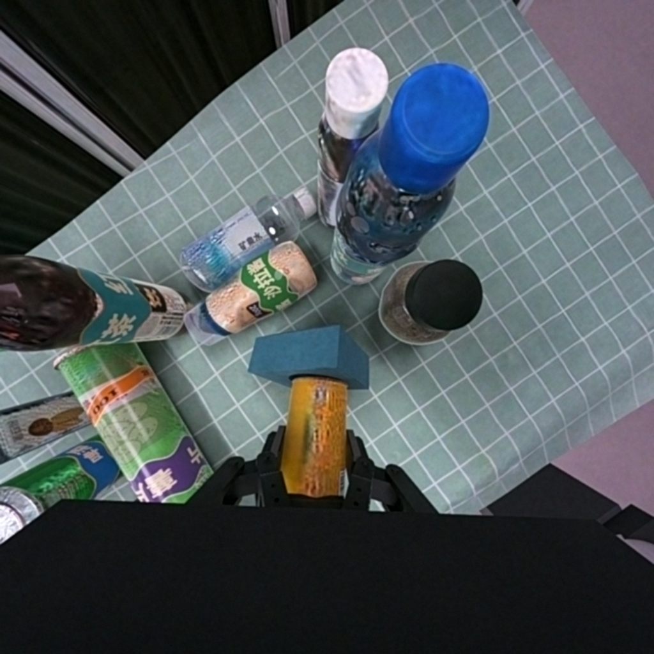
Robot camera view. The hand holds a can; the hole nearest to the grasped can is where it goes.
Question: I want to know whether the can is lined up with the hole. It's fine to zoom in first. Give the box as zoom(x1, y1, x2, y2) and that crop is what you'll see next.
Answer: zoom(230, 330, 410, 510)
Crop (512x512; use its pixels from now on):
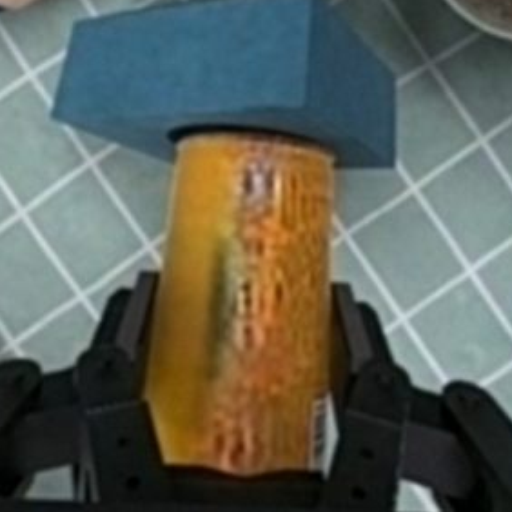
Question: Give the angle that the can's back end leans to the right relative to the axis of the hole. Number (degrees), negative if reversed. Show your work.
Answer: Leading end at (256, 150)
50 mm back along its center line: (241, 327)
If it were straight, that would be at (237, 327)
The difference has a component of 3.8 px to the right
At about 3.51 px/mm, that's 3.8 / 3.51 = 1.1 mm
Its back end leans asin(1.1 / 50) = 1° that way, so its leading end points to the left
Answer: 1
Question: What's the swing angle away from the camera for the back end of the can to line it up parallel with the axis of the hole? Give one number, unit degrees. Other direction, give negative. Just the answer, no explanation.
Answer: -1
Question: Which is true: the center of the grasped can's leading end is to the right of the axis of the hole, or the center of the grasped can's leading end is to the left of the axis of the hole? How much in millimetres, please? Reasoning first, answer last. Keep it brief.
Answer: Leading end at (256, 150), hole at (246, 145)
Gap along the axis ≈ 1.4 mm
Pushed straight in, it lands at (256, 146)
Its miss has a component of 9.7 px to the right
Scale that way ≈ 3.11 px/mm
Offset = 9.7 / 3.11 = 3.1 mm
Answer: Right, 3.1 mm
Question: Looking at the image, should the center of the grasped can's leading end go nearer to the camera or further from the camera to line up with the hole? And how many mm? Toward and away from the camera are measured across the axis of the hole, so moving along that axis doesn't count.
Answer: Unclear from this view: probably between 9.0 mm nearer and 3.0 mm further. I'd look again from closer, or from another side.
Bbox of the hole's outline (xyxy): [166, 123, 327, 162]
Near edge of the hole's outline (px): (248, 125)
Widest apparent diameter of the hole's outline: 163 px
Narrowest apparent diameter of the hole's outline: 36 px
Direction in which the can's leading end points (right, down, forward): [0.07, -0.90, 0.43]
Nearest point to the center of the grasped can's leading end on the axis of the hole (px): (246, 149)
